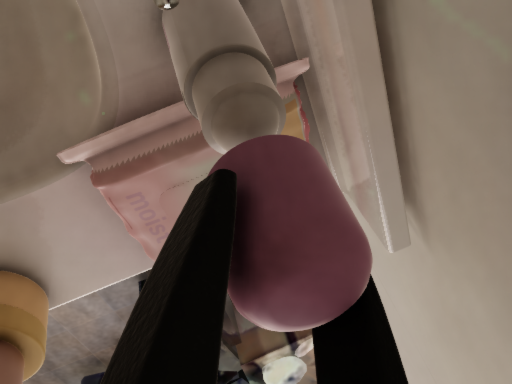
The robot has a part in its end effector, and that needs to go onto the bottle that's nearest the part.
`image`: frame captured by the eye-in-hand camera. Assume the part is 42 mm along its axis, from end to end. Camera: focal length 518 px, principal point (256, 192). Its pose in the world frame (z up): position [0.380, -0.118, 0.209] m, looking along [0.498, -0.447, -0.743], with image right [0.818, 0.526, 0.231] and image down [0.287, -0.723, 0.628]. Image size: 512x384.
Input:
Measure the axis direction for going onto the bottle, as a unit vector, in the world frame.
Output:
[0.00, 0.00, -1.00]
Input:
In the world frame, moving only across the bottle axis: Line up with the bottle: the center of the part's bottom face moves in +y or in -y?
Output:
-y
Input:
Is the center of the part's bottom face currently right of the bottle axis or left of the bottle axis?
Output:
Left
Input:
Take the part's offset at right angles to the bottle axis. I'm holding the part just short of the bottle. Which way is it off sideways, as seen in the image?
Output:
Left.
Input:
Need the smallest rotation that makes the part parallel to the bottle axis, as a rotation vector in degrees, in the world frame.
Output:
[0, 0, 0]
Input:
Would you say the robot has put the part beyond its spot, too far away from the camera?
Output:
No
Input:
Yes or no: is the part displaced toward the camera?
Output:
Yes
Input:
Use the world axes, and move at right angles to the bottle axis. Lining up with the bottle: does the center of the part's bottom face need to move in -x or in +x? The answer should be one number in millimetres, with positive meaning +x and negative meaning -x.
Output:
3.5
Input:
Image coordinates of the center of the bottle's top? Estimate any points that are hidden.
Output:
(251, 139)
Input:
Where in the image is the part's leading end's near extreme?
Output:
(246, 139)
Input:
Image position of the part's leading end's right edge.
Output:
(325, 163)
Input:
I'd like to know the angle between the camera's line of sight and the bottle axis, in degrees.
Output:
36.4°
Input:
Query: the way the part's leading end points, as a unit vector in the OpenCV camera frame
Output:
[-0.24, -0.62, 0.75]
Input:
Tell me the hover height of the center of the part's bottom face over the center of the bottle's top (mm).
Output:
28.7 mm
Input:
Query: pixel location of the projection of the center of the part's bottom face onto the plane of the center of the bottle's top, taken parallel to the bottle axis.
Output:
(244, 133)
